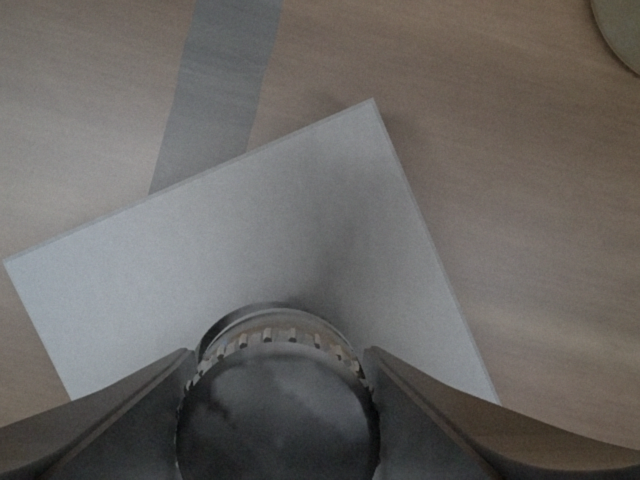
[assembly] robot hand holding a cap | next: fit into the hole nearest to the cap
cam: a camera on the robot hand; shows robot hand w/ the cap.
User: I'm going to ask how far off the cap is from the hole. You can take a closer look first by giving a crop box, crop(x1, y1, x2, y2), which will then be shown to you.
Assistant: crop(60, 120, 420, 480)
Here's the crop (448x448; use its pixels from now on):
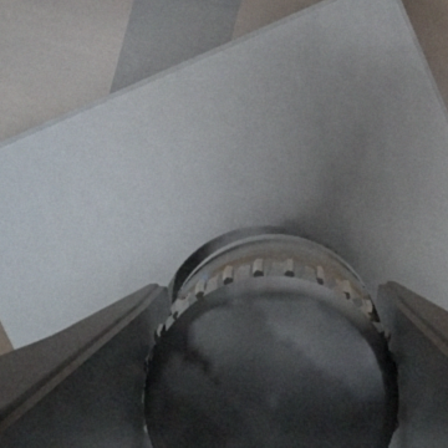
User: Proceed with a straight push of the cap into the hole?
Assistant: No. Move the cap 2 mm to the left and 4 mm further from the camera. Then push it straight in.
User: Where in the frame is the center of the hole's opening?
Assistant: (265, 330)
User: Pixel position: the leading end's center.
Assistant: (274, 334)
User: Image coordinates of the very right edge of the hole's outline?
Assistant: (370, 335)
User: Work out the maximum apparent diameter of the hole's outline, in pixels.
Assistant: 213 px
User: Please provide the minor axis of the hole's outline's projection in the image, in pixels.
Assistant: 205 px
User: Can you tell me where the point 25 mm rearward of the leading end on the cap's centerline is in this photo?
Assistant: (272, 393)
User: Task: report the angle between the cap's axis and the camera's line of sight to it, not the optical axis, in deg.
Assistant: 17°
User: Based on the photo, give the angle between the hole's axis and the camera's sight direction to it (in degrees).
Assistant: 18°
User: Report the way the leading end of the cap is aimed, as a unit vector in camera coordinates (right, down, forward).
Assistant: [-0.05, -0.08, 1.00]
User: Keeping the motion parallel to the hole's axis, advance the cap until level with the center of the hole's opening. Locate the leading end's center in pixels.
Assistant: (275, 309)
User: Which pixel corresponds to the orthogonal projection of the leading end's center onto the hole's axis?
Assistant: (262, 358)
